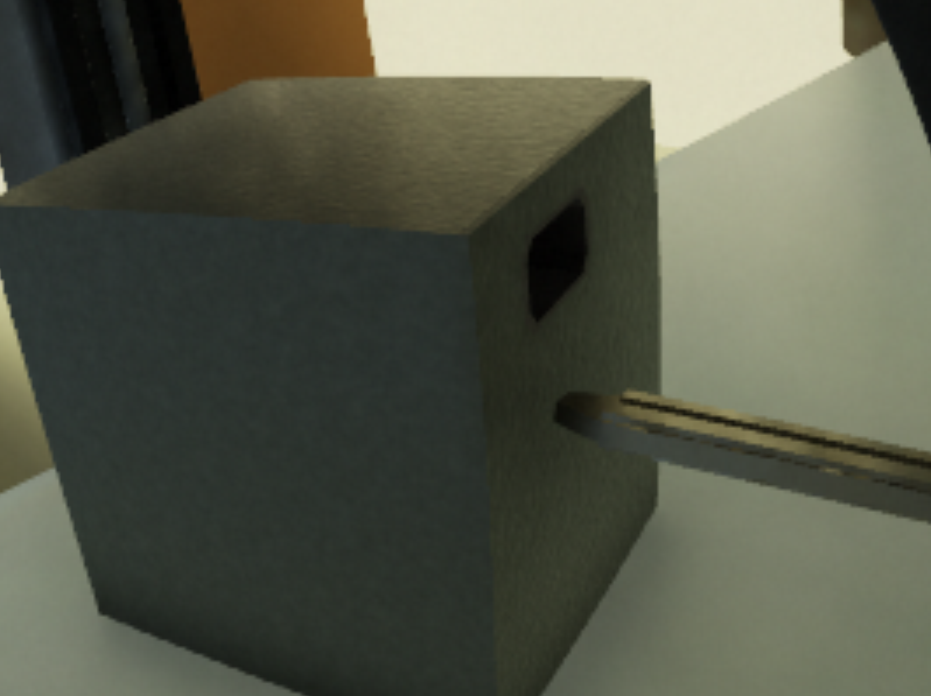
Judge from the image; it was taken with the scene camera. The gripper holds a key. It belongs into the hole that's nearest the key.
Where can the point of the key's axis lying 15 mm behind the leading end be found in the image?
(758, 448)
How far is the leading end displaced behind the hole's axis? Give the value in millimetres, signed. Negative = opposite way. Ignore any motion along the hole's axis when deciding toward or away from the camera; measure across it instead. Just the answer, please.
0
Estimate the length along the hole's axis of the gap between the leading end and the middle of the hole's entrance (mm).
2
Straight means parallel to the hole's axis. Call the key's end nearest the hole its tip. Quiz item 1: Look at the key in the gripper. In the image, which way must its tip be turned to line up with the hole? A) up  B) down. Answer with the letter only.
B
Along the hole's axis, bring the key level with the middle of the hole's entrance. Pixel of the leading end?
(539, 402)
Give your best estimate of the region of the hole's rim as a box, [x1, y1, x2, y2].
[525, 190, 587, 330]
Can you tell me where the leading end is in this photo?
(561, 406)
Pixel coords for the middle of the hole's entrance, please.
(559, 257)
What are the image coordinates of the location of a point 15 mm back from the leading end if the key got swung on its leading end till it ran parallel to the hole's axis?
(758, 442)
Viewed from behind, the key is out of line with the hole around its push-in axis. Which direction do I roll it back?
Counterclockwise
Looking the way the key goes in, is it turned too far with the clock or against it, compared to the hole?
With it
